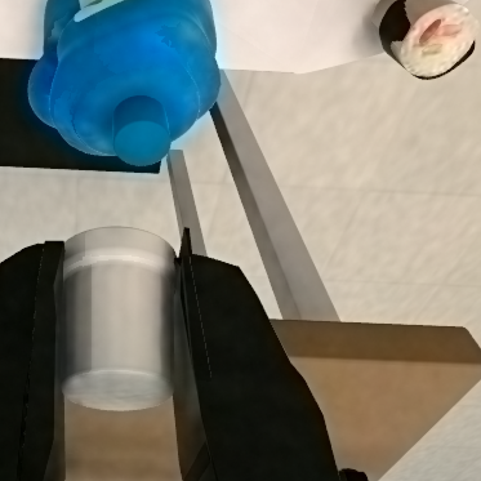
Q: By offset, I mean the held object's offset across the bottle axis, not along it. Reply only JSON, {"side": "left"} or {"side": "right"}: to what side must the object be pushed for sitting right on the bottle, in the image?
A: {"side": "right"}
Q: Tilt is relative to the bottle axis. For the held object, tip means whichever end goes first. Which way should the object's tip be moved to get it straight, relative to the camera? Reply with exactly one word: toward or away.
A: away
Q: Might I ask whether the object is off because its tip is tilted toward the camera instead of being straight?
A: Yes
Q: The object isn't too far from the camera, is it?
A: Yes, it is.
